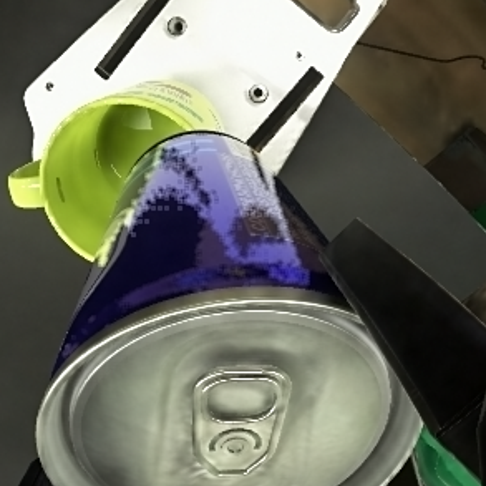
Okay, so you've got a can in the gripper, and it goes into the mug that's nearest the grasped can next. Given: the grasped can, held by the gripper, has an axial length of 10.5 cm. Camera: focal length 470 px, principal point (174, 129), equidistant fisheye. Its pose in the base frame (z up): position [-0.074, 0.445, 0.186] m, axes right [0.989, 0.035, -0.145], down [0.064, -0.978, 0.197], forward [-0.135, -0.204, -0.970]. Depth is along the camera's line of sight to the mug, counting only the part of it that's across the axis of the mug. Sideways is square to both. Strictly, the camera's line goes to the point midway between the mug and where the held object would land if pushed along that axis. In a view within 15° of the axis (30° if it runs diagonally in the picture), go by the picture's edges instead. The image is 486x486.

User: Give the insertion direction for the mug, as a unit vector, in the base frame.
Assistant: [0.00, 0.00, -1.00]
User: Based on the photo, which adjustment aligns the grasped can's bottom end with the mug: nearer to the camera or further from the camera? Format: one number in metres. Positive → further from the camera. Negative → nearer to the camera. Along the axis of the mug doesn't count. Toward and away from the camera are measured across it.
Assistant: 0.0301
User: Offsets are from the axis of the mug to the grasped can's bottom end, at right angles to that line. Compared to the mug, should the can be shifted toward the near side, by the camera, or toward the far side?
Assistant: Toward the far side, 30.1 mm.
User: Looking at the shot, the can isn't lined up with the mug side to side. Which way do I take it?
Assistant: Left
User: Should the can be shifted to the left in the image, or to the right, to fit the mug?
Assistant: It should be shifted to the left.
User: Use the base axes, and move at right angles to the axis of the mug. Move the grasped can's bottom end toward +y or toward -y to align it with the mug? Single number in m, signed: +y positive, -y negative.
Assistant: -0.0153
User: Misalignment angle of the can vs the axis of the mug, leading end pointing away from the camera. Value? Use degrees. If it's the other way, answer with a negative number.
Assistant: 6
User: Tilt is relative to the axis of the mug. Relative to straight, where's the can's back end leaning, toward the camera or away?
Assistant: It's leaning toward the camera.
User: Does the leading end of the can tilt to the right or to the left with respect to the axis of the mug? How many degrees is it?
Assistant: left, 6°
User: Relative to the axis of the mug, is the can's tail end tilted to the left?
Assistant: no
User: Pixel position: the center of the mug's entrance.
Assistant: (124, 190)
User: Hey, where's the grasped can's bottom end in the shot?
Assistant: (200, 207)
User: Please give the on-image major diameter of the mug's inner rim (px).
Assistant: 174 px
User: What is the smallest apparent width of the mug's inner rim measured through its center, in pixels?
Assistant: 159 px
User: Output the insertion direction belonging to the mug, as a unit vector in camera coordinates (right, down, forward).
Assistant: [0.14, -0.20, 0.97]
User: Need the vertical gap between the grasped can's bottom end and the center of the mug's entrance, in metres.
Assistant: 0.0525 m
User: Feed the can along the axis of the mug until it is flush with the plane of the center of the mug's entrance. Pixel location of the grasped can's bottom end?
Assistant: (211, 164)
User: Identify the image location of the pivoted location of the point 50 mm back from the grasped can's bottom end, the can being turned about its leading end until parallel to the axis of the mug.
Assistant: (179, 284)
